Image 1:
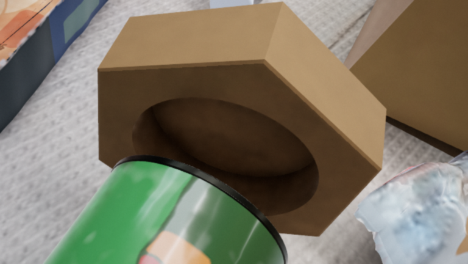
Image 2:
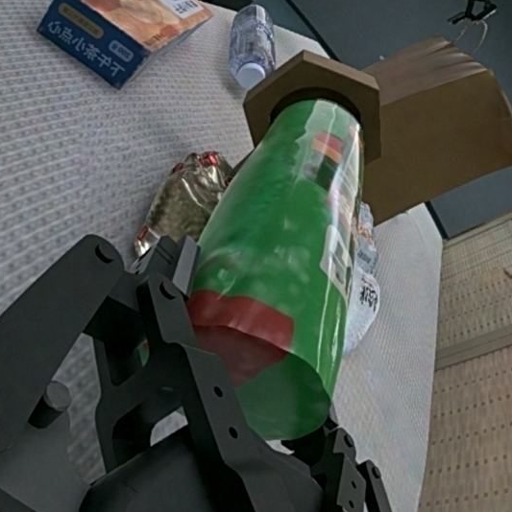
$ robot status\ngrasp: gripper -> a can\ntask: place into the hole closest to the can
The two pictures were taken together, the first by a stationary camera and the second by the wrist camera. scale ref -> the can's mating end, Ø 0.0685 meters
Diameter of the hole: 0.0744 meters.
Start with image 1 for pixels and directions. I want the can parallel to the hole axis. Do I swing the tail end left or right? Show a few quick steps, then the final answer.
Leading end at [196, 222]
10 mm back along its center line: [182, 246]
If it were straight, that would be at [187, 248]
The difference has a component of 5.7 px left
At about 2.96 px/mm, that's 5.7 / 2.96 = 1.9 mm
Its tail end leans asin(1.9 / 10) = 11° that way, so its leading end points right
Answer: Right

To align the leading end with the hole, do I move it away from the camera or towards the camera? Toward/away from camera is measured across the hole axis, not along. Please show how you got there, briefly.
Image 1: leading end at [196, 222], hole at [222, 165]
Image 2: leading end at [316, 143], hole at [315, 130]
Let g be the gap along the axis, d the offset away from image 1's camera, and s the offset to the right in image 1
s ≈ -2.4 mm
In image 1 it looks 21.8 mm out along the axis: 0.84 g + 0.55 d = 21.8
In image 2 it looks 0.4 mm across the axis (right is positive): -0.79 d + 0.61 s = 0.4
Solving: g = 27.5 mm, d = -2.4 mm
Answer: Away
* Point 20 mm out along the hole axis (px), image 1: [208, 209]
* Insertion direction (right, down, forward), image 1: [0.25, -0.76, 0.61]
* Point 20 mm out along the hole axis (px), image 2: [315, 142]
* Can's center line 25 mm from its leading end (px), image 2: [311, 157]
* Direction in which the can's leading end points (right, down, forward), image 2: [0.24, -0.71, 0.66]
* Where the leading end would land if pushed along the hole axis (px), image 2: [315, 126]
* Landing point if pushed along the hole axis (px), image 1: [217, 159]

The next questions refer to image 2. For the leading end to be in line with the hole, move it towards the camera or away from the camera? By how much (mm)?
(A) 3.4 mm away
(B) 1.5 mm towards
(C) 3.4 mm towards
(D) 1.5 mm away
A

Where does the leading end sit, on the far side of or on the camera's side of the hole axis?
Camera's side

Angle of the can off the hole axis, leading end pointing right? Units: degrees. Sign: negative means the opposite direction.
+8

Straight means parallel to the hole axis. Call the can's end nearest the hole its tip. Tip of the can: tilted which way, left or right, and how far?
8° to the right
